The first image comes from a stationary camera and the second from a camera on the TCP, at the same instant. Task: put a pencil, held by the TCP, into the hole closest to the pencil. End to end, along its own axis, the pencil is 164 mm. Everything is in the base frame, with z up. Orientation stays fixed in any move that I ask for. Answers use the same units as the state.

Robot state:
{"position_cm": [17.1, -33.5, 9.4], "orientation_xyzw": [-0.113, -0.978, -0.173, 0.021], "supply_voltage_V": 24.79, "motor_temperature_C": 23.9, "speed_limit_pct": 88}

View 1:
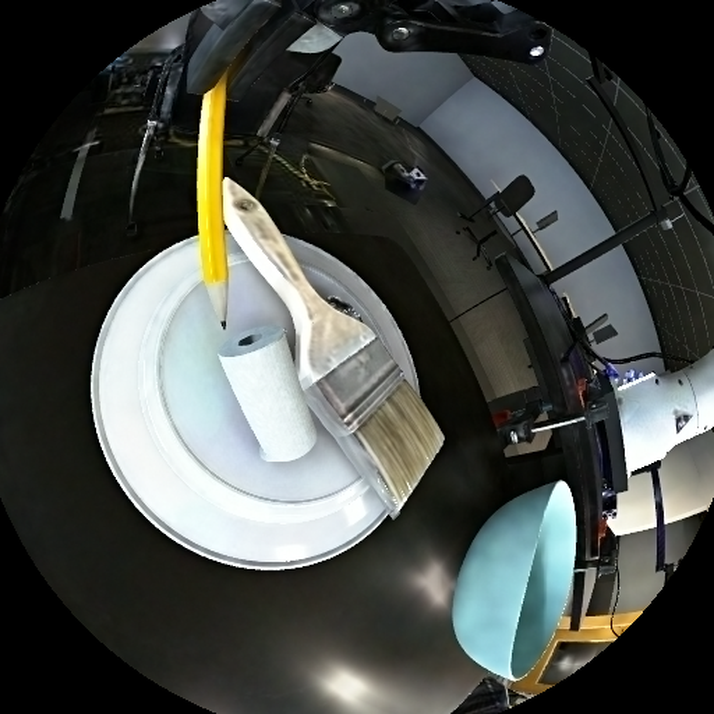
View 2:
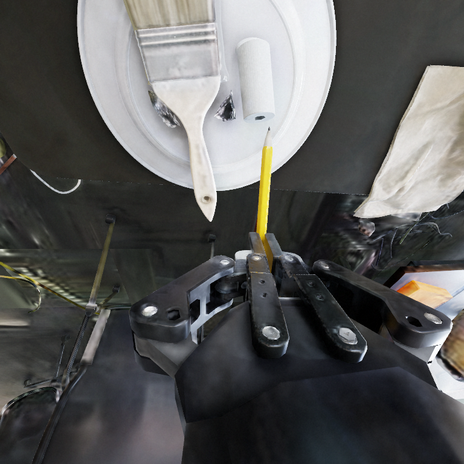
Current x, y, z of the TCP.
[17.1, -33.5, 9.4]
